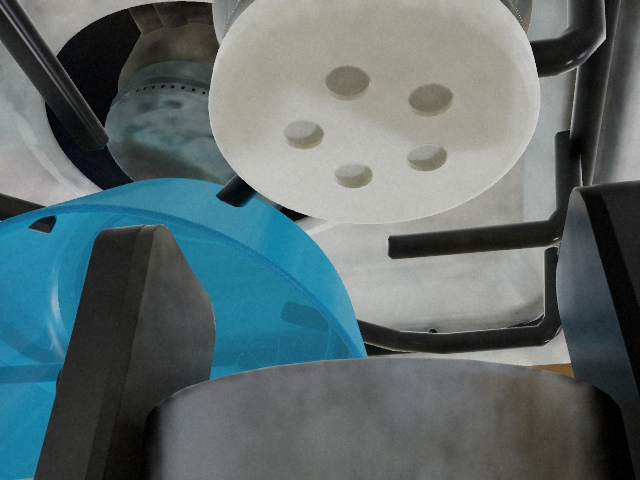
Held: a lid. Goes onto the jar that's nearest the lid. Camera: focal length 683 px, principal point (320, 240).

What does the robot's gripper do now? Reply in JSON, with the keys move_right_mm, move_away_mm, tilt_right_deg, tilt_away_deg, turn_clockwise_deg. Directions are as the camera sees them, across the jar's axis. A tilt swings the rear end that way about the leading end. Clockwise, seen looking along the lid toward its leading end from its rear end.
{"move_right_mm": 0.1, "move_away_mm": -4.5, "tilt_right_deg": -1, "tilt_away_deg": -7, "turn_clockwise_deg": 0}
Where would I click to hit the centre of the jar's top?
(371, 133)
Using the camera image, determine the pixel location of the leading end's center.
(377, 427)
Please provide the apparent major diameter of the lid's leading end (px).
473 px
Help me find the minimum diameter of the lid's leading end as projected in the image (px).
114 px
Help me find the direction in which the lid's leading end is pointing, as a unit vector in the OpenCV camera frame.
[0.00, -0.88, 0.47]
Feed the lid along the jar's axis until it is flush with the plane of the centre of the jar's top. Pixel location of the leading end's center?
(371, 158)
